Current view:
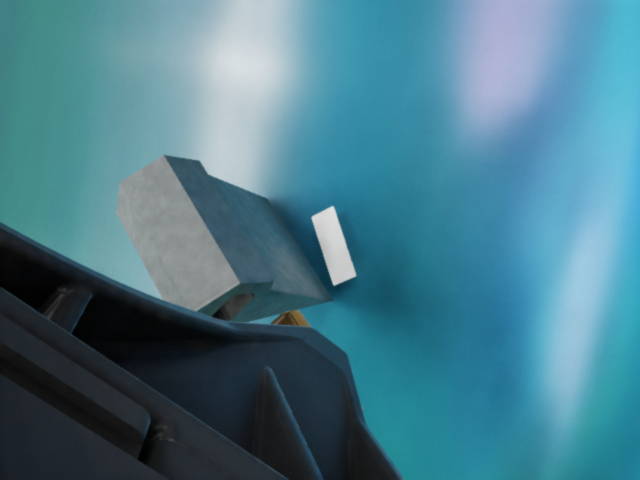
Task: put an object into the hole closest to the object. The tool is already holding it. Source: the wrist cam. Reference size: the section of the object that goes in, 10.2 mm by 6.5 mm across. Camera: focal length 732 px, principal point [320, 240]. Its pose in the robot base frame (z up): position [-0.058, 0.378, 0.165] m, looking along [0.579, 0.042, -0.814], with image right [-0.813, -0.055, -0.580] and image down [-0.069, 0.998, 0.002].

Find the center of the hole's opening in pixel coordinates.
[229, 310]
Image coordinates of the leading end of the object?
[278, 320]
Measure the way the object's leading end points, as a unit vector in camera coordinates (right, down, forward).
[-0.55, -0.78, 0.30]
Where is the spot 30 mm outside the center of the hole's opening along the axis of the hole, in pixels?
[294, 422]
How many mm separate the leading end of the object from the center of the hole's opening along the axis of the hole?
7.5 mm
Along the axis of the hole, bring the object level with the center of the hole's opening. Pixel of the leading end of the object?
[262, 294]
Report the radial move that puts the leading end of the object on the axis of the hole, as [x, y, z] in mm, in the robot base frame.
[4.0, 3.7, 6.8]
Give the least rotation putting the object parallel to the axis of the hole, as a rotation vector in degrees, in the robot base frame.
[3, 3, 0]
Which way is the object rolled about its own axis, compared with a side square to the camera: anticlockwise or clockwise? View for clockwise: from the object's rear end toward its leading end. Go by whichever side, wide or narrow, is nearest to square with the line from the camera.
anticlockwise
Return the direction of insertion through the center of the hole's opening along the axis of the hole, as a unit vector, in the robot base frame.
[0.68, -0.73, 0.00]
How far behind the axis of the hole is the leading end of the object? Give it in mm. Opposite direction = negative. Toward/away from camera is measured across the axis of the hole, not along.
2.2
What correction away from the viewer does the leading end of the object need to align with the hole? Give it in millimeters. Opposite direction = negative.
-2.2
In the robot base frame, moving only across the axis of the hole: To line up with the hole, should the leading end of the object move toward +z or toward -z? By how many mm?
6.8 mm +z
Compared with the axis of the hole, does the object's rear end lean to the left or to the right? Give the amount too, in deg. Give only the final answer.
2 degrees right
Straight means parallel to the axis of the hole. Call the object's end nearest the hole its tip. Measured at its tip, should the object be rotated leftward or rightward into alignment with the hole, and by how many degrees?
Rightward, 2°
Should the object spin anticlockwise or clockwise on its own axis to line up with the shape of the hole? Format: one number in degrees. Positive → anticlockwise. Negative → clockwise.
6
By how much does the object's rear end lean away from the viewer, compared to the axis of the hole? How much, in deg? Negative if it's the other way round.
4
